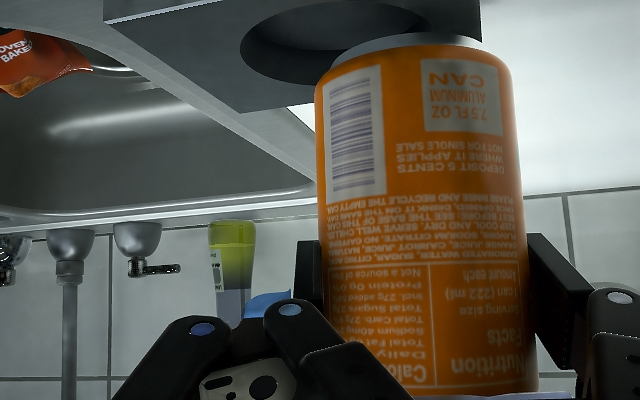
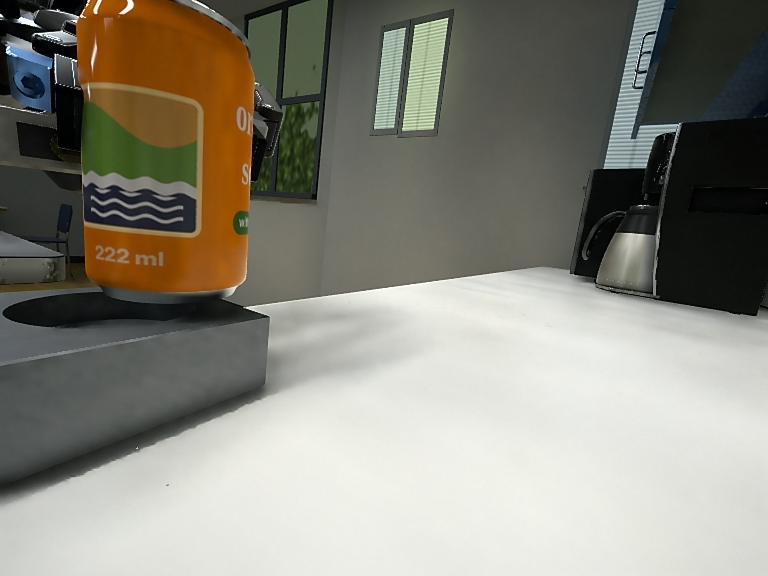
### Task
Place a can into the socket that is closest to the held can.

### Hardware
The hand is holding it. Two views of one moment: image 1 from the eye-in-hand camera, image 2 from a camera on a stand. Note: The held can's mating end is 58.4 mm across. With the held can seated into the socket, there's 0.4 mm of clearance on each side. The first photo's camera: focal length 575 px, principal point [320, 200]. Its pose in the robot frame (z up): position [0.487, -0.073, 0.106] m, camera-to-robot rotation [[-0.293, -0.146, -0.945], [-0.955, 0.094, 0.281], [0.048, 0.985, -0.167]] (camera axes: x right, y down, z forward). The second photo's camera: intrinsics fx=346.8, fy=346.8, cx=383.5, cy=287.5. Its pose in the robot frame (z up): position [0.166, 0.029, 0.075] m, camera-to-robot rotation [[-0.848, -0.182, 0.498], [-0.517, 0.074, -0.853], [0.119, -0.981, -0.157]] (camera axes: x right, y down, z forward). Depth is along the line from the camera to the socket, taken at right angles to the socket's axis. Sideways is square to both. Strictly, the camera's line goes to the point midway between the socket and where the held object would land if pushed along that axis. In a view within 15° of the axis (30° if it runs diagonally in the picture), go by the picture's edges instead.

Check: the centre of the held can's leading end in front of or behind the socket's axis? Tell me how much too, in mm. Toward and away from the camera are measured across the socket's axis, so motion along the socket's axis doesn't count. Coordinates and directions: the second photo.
behind, 2 mm
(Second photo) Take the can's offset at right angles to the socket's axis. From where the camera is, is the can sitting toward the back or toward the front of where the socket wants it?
back
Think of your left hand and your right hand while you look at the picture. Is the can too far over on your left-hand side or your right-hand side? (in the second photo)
It's too far over on the right-hand side.
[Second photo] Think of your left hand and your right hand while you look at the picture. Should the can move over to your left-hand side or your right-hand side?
It should move over to the left-hand side.
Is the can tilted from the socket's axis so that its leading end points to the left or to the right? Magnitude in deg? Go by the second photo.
right, 1.0°
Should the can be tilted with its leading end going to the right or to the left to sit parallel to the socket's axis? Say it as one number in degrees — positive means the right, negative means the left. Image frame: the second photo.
-1.0
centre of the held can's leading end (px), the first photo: [409, 66]
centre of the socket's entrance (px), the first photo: [337, 50]
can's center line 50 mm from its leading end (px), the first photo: [418, 230]
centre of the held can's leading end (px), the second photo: [174, 291]
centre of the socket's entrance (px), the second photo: [111, 306]
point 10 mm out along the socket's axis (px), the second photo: [111, 282]
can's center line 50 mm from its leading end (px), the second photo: [174, 172]
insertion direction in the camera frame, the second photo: [-0.12, 0.98, 0.16]
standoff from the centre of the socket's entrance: 6 mm
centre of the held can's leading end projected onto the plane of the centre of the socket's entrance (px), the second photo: [173, 304]
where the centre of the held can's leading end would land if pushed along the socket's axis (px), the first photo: [407, 47]
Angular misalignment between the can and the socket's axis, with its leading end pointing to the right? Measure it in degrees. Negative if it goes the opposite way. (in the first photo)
1.1
